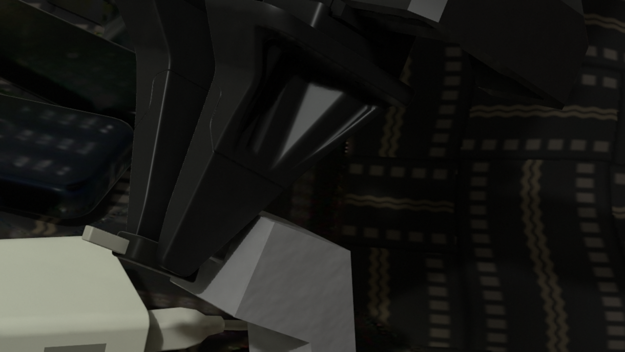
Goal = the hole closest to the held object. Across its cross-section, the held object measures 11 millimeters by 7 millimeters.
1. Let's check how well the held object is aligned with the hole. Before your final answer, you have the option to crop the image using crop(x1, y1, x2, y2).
crop(50, 152, 250, 352)
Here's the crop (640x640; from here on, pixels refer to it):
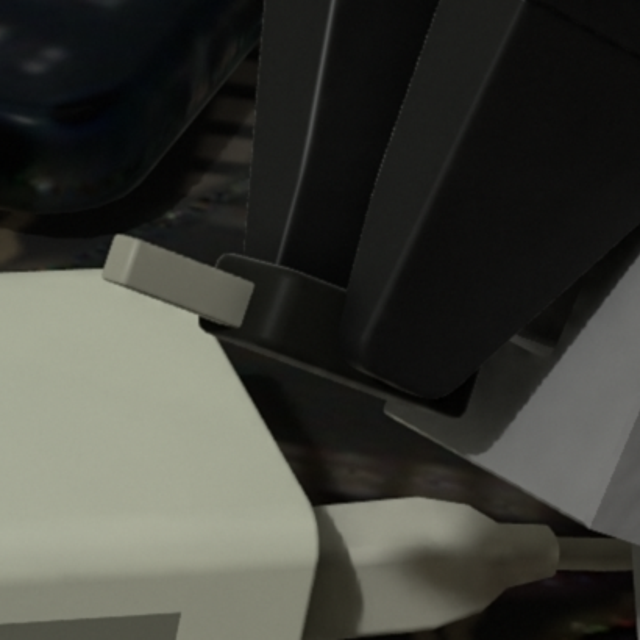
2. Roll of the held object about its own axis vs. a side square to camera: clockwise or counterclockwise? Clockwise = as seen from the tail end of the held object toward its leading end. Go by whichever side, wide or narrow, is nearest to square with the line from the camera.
Counterclockwise
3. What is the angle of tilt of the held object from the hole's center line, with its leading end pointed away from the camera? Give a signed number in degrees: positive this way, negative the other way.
+0.4
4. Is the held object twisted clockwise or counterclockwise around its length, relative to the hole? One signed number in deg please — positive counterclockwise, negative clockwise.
+8.4
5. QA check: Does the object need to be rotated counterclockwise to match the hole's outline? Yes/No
No
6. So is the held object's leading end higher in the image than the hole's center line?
No
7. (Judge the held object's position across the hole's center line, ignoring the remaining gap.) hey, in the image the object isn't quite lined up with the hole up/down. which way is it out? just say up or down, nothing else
down
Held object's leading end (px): [445, 375]
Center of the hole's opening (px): [526, 281]
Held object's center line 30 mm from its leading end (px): [183, 276]
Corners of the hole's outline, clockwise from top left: [503, 203], [596, 251], [549, 361], [456, 312]
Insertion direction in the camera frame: [0.70, 0.29, 0.66]
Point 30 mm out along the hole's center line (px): [265, 186]
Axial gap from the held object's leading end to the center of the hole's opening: 6.2 mm
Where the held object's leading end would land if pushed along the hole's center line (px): [498, 394]
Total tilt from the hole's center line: 1.1°
